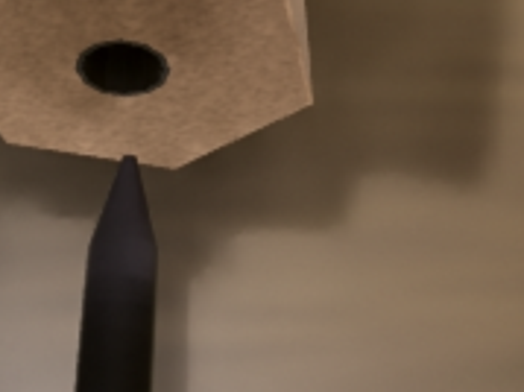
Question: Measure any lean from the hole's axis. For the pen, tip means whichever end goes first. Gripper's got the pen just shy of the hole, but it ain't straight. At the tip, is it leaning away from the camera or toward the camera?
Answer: Toward
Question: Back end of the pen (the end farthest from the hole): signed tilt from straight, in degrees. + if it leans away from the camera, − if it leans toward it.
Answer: 8°
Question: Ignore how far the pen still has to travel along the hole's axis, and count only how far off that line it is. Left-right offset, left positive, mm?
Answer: -1.7 mm
